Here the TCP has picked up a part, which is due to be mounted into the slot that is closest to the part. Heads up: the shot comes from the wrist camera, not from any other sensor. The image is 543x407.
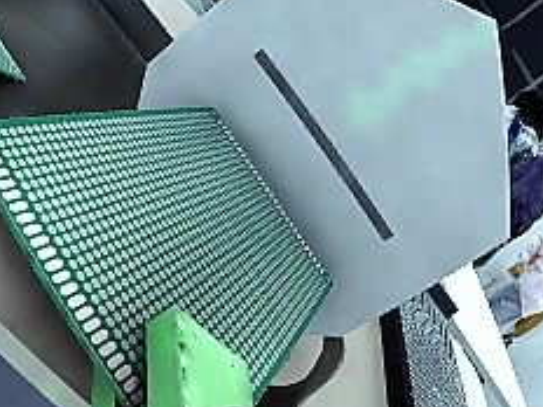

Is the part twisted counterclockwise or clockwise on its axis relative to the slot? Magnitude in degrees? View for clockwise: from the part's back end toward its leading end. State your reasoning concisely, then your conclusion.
Across its leading end, its midline runs from x=211, y=107 to x=332, y=284
Matched to the slot, that would run from x=212, y=107 to x=331, y=285
So it's rolled about 1° counterclockwise
Answer: 1° counterclockwise

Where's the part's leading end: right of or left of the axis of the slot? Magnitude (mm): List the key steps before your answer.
Leading end at x=272, y=195, slot at x=325, y=144
Gap along the axis ≈ 3.5 mm
Pushed straight in, it lands at x=274, y=193
Its miss has a component of 48.2 px left
Scale that way ≈ 2.67 px/mm
Offset = 48.2 / 2.67 = 18.1 mm
Answer: 18.1 mm left

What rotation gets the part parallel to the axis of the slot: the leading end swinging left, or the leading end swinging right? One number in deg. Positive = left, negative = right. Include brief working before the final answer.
Leading end at x=272, y=195
50 mm back along its center line: x=220, y=224
If it were straight, that would be at x=230, y=232
The difference has a component of 10.3 px left
At about 3.37 px/mm, that's 10.3 / 3.37 = 3.1 mm
Its back end leans asin(3.1 / 50) = 4° that way, so its leading end points right
Answer: 4

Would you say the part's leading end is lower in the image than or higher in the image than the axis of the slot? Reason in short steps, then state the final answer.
Leading end at x=272, y=195, slot at x=325, y=144
Gap along the axis ≈ 3.5 mm
Pushed straight in, it lands at x=274, y=193
Its miss has a component of 52.9 px down in the image
Scale that way ≈ 2.69 px/mm
Offset = 52.9 / 2.69 = 19.7 mm
Answer: lower

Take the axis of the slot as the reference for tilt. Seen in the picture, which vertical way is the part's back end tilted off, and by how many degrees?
Up, 2°

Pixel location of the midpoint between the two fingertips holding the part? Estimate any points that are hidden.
x=170, y=358

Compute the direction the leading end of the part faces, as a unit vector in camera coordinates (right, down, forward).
[0.46, -0.17, 0.87]
